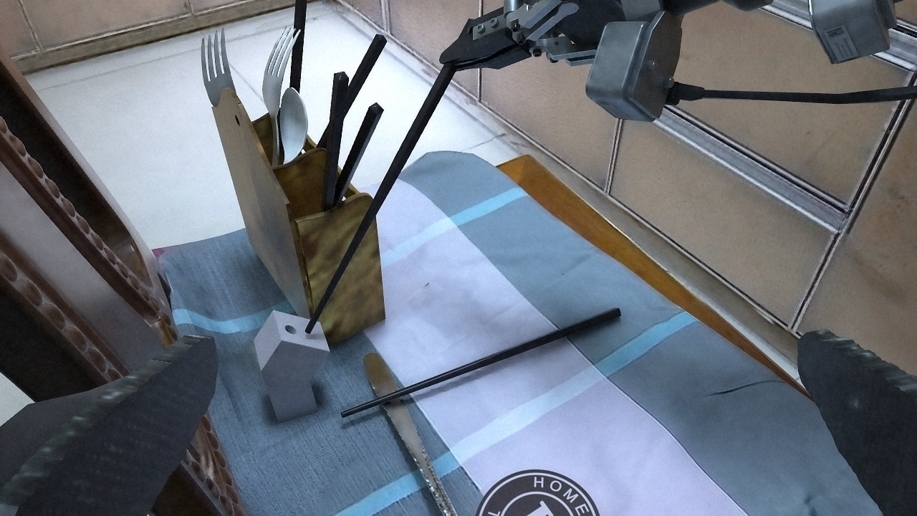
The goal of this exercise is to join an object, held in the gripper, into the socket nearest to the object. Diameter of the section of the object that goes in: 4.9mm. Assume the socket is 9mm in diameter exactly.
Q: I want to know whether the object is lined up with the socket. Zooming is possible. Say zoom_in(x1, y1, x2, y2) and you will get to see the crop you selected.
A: zoom_in(240, 290, 340, 390)
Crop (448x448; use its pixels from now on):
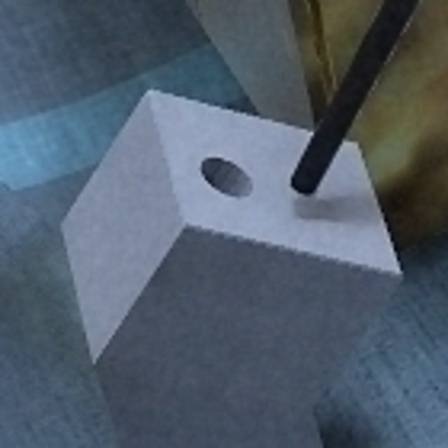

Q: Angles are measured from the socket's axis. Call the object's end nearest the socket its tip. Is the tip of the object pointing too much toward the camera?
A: Yes

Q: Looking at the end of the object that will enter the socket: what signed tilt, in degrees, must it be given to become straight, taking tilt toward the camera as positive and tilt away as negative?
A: -11°

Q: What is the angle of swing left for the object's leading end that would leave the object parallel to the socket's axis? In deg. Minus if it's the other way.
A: 5

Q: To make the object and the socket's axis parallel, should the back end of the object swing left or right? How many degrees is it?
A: 5° right

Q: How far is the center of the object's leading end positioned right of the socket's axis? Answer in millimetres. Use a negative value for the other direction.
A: 10.7

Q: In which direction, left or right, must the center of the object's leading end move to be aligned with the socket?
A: left

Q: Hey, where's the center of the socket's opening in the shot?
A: [226, 177]

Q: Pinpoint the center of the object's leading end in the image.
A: [300, 190]

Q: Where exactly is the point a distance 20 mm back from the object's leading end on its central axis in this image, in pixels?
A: [357, 83]

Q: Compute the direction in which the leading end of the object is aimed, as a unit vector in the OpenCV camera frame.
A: [-0.49, 0.86, 0.17]

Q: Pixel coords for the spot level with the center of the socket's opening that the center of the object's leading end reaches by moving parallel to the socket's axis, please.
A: [288, 207]
